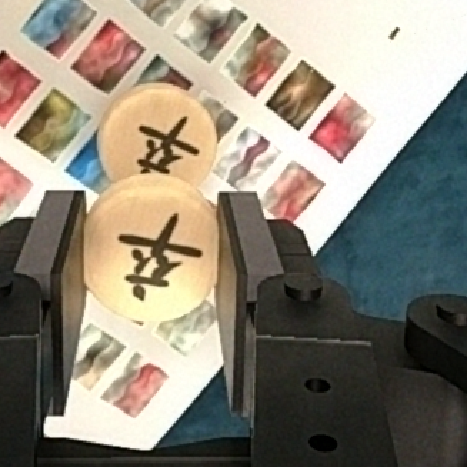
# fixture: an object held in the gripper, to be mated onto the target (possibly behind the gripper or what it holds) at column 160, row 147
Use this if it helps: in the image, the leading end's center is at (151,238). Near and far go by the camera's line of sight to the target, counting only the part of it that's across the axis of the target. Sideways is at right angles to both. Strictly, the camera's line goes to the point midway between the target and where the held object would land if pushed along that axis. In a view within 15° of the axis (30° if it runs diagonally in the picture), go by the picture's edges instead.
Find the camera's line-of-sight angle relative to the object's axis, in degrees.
19°

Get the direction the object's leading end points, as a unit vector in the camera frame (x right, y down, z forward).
[-0.03, -0.18, 0.98]

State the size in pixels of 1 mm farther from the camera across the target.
4.6

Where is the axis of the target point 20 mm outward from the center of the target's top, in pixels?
(174,168)

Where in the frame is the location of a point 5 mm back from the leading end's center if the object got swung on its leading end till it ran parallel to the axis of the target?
(155,246)

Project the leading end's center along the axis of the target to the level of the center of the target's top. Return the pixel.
(135,200)

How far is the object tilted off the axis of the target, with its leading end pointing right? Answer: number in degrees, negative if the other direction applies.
7

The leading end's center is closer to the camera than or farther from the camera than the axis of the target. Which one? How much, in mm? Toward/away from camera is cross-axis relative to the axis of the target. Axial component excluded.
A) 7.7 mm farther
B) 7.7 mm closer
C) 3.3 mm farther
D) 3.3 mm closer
A

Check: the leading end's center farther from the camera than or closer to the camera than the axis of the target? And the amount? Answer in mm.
farther, 7.7 mm

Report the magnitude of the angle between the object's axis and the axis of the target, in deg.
8°
